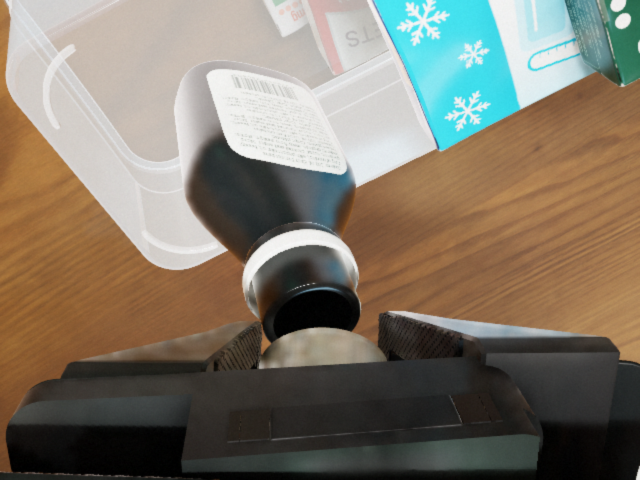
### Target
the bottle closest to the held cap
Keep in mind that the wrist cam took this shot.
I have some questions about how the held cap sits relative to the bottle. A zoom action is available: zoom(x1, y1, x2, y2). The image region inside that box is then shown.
zoom(230, 220, 420, 410)
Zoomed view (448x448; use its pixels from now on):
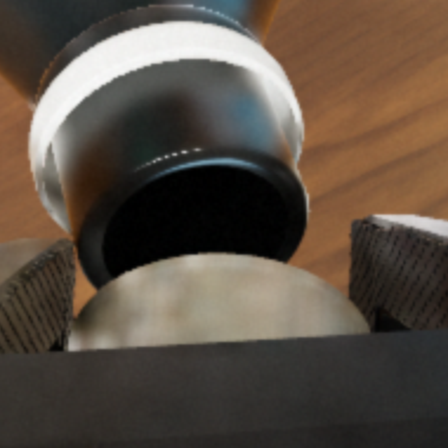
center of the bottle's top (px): (195, 236)
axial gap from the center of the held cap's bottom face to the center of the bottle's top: 11.9 mm
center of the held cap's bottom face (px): (221, 353)
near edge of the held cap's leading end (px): (190, 253)
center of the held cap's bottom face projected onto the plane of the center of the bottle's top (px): (195, 268)
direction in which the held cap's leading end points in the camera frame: [0.02, -0.67, 0.74]
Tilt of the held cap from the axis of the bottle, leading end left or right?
right
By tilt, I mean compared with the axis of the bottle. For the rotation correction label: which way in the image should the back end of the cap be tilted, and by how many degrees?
Right, 15°
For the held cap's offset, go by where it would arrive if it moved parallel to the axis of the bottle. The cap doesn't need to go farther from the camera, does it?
No, it doesn't.
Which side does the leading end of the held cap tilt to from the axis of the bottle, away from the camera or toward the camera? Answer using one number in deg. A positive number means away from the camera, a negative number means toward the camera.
0
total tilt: 15°
